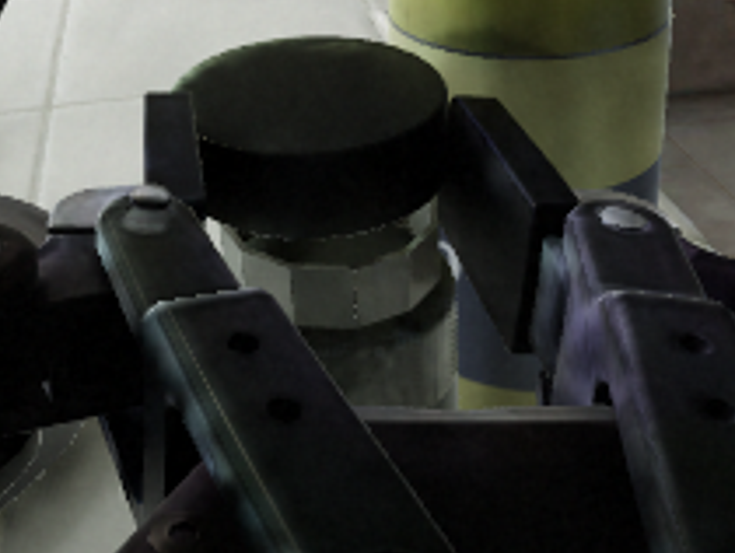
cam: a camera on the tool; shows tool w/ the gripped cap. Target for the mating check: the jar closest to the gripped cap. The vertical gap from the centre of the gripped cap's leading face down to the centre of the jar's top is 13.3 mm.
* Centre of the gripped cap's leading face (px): (308, 166)
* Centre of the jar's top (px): (329, 208)
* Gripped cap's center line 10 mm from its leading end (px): (305, 112)
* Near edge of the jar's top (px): (333, 271)
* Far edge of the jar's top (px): (325, 156)
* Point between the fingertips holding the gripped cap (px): (311, 149)
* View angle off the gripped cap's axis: 60°
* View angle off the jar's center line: 59°
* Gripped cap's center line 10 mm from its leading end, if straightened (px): (305, 112)
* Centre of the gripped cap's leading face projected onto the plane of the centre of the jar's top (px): (313, 236)
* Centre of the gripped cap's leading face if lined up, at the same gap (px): (325, 141)

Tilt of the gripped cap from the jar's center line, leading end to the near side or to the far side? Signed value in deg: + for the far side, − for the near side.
1

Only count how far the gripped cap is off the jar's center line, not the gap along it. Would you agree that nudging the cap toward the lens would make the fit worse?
Yes

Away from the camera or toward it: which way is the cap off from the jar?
toward

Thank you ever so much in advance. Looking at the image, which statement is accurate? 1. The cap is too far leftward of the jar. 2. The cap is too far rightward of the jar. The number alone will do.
1

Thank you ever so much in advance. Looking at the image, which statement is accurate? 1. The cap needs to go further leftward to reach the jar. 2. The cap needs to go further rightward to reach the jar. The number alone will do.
2
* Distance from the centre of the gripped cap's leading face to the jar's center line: 9 mm
